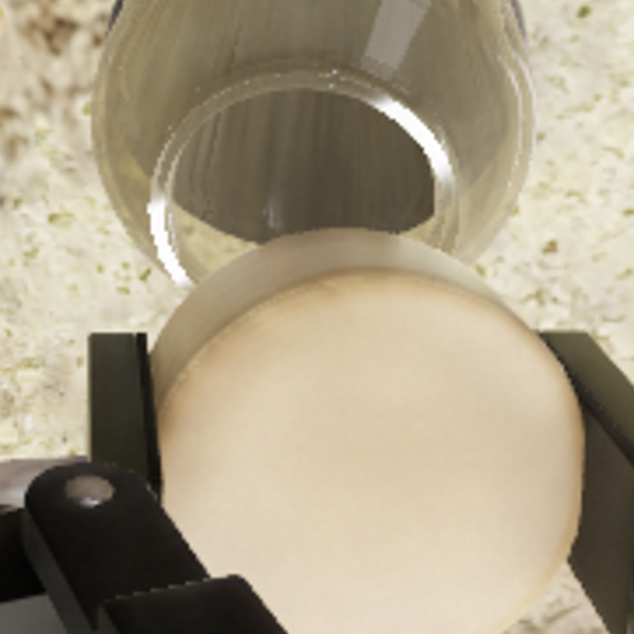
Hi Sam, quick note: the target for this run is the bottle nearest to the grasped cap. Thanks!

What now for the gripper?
Tilt the grasped cap's back end 10.4° left and 13.4° to the far side, pivoting on its leading end. Shift the grasped cap 5.0 mm left and 18.1 mm to the near side. Then push it straight on.
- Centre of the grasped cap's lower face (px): (332, 413)
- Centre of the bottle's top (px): (300, 215)
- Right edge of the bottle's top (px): (461, 222)
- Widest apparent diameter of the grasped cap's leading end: 398 px
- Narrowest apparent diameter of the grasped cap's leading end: 363 px
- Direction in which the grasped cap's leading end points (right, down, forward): [0.02, -0.22, 0.97]
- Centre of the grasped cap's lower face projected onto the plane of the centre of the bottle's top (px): (333, 331)
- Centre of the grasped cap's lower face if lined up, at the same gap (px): (295, 289)
